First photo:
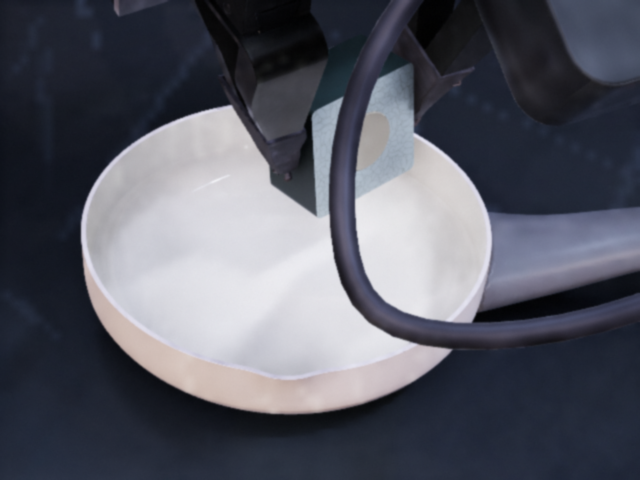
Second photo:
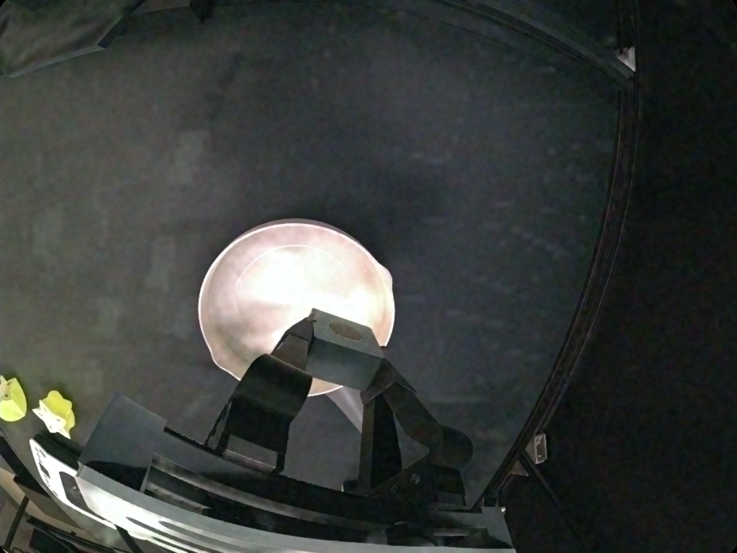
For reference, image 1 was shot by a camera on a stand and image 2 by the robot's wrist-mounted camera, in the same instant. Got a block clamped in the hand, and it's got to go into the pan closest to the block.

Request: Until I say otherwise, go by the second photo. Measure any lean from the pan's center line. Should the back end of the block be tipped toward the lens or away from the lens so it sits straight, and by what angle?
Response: Away from the lens, 6°

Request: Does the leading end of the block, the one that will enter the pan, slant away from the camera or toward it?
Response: away

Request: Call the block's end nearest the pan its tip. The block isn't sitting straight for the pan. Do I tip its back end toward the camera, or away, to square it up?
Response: Away

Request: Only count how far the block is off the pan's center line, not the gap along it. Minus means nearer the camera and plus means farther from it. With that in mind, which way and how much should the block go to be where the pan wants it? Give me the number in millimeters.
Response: -8.2 mm

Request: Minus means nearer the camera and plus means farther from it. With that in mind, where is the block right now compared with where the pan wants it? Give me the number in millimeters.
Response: +8.2 mm

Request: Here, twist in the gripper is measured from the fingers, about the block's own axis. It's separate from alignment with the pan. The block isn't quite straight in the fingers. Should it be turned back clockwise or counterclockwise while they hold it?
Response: It should be turned back clockwise, 9 degrees.

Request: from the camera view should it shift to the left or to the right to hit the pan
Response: to the left
